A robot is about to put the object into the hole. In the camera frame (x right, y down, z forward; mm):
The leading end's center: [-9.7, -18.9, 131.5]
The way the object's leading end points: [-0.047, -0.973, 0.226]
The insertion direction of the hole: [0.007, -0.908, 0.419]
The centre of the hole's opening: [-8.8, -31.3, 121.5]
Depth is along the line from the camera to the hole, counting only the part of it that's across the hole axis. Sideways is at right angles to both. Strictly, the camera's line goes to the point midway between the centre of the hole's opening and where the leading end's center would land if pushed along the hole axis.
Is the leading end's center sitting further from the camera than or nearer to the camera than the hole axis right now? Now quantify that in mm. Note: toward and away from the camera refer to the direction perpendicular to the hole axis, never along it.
14 mm further

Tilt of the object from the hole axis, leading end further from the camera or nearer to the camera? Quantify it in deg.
11.3° nearer

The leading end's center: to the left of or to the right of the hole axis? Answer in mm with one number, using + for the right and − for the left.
1

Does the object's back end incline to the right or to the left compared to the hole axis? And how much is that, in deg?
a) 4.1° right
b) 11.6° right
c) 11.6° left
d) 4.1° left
a
